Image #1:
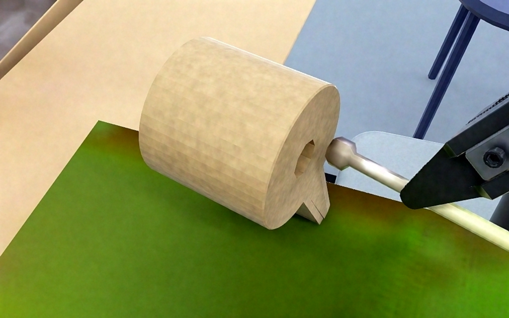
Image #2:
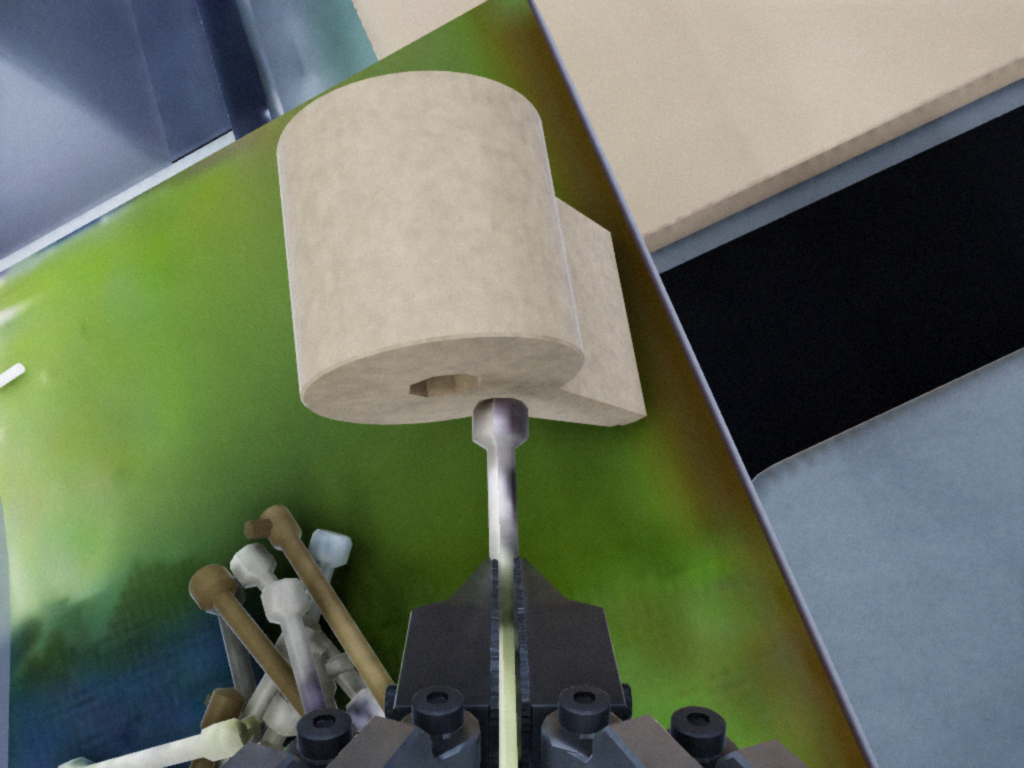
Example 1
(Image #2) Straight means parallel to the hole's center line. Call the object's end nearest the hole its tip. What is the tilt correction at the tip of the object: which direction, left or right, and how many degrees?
Left, 7°
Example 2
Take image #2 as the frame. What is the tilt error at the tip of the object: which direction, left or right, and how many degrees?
Right, 7°
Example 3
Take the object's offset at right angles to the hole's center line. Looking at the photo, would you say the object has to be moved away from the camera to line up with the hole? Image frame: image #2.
Yes
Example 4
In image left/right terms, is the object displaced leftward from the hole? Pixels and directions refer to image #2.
No
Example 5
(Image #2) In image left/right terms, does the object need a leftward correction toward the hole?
Yes
